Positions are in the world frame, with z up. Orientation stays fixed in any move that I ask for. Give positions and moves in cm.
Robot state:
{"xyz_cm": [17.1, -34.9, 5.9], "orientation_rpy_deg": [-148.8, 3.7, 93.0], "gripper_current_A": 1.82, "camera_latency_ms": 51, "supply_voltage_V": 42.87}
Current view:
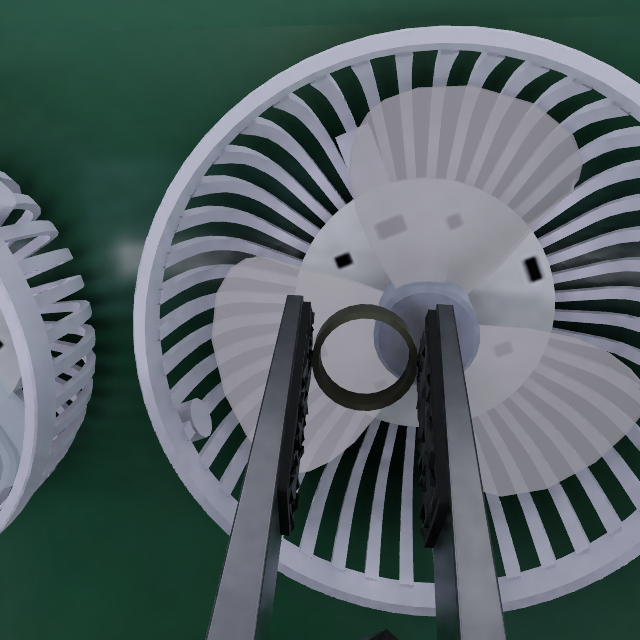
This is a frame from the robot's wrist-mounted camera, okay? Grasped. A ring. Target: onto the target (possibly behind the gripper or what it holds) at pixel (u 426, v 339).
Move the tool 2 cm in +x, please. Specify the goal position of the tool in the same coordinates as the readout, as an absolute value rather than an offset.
[19.1, -34.9, 5.9]
